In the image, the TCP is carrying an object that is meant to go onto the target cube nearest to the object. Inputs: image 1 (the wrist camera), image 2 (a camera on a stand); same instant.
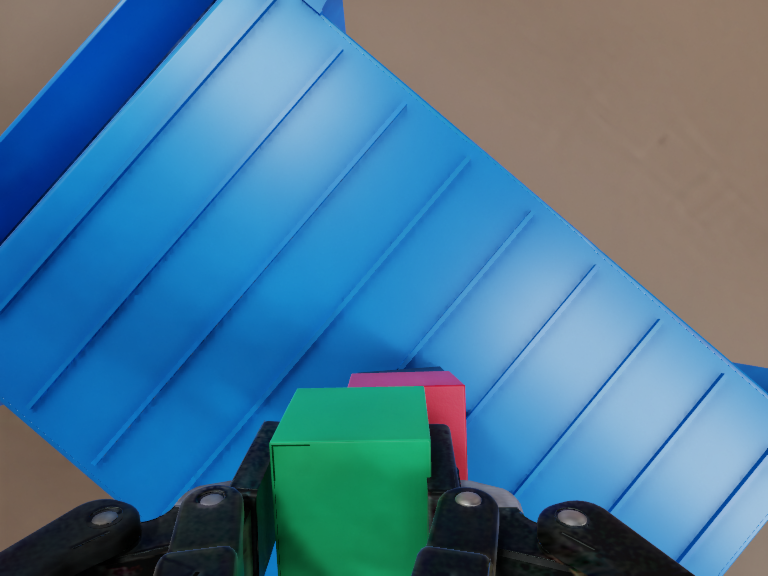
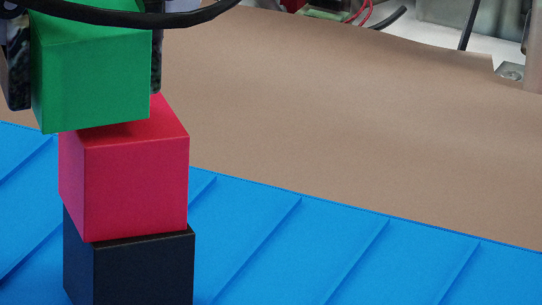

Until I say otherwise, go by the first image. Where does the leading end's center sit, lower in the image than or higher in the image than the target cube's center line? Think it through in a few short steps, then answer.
Leading end at (362,446), target cube at (407,446)
Gap along the axis ≈ 8.8 mm
Pushed straight on, it lands at (362,439)
Its miss has a component of 6.9 px toward the top of the picture
Scale that way ≈ 3.41 px/mm
Offset = 6.9 / 3.41 = 2.0 mm
So: higher

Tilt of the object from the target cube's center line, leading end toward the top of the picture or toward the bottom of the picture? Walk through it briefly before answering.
Leading end at (362,446)
30 mm back along its center line: (354,503)
If it were straight, that would be at (360,478)
The difference has a component of 25.6 px toward the bottom of the picture
At about 4.39 px/mm, that's 25.6 / 4.39 = 5.8 mm
Its rear end leans asin(5.8 / 30) = 11° that way, so its leading end points toward the top of the picture
So: up

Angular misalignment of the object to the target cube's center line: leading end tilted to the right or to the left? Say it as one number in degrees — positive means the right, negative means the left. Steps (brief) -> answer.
Leading end at (362,446)
30 mm back along its center line: (354,503)
If it were straight, that would be at (360,478)
The difference has a component of 6.2 px to the left
At about 4.36 px/mm, that's 6.2 / 4.36 = 1.4 mm
Its rear end leans asin(1.4 / 30) = 3° that way, so its leading end points to the right
So: 3

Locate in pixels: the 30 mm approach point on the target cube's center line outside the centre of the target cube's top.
(415,476)

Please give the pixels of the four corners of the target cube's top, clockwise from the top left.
(346,387), (465,384), (469,504), (349,508)

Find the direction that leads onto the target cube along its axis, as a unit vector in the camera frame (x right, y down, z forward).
[-0.02, 0.02, 1.00]

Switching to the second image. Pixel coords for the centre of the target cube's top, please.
(123,117)

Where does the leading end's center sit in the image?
(82,94)

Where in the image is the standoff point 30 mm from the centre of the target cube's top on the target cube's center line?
(124,33)

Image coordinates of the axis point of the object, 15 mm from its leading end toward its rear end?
(82,57)

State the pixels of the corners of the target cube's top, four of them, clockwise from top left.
(57,99), (159,89), (191,135), (84,148)

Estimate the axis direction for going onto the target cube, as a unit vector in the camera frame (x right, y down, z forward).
[-0.05, 0.89, 0.46]

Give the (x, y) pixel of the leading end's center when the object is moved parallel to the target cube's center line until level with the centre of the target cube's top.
(82,118)
